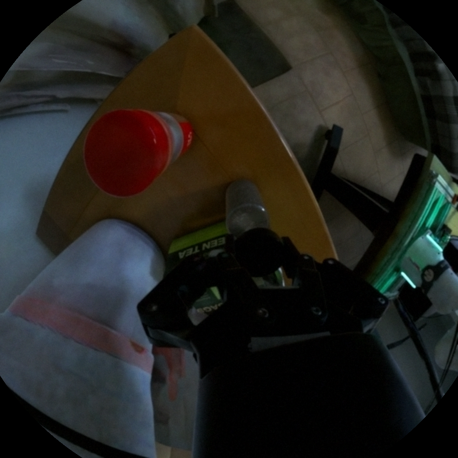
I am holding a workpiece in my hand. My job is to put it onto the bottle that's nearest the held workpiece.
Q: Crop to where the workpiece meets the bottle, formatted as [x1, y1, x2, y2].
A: [200, 180, 310, 290]
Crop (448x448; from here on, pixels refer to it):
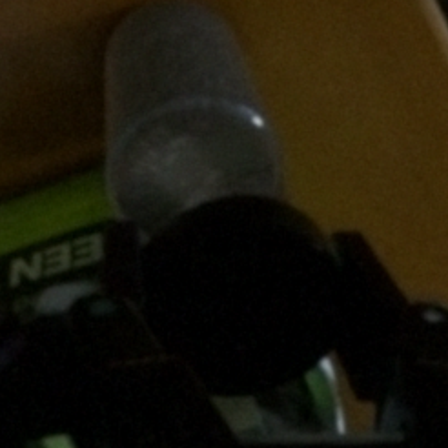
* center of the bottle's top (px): [198, 185]
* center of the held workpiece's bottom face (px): [236, 285]
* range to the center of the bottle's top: 17.9 cm
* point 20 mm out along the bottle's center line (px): [207, 234]
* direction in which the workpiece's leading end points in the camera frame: [0.01, -0.49, 0.87]
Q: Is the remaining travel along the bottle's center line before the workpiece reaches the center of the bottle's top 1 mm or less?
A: no
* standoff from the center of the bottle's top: 24.5 mm
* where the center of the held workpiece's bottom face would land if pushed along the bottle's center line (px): [221, 221]
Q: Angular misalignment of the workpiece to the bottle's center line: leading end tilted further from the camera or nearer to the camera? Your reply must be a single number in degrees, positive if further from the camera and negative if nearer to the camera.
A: +4
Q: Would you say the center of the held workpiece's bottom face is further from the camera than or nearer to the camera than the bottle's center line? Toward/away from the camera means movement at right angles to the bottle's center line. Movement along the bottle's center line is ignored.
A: further
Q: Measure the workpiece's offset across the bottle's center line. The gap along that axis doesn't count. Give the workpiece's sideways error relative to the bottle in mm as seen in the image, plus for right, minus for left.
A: +3.7 mm
